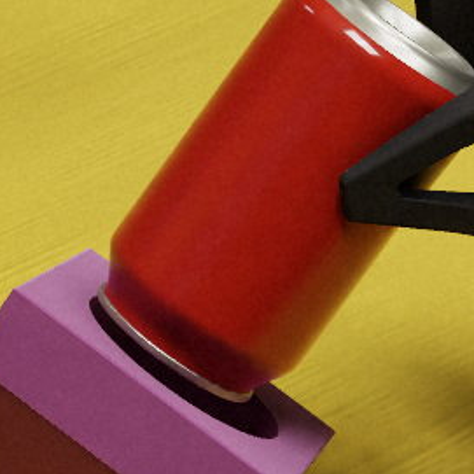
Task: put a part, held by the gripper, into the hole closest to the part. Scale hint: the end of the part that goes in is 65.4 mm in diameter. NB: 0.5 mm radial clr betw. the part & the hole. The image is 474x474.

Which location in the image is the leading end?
(171, 346)
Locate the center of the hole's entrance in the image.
(184, 366)
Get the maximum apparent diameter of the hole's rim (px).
231
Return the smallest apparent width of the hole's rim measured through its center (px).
52
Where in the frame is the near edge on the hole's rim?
(168, 388)
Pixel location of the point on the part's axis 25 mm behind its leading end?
(221, 277)
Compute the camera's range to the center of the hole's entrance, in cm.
91.6 cm
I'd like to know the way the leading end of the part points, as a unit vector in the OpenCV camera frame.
[-0.56, 0.80, 0.22]
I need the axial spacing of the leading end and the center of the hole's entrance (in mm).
2.3
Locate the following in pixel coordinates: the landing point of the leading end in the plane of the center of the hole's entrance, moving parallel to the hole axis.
(167, 352)
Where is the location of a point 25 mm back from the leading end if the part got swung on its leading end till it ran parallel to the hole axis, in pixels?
(221, 277)
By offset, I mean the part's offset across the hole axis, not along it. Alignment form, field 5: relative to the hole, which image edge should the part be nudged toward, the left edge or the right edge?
Right edge
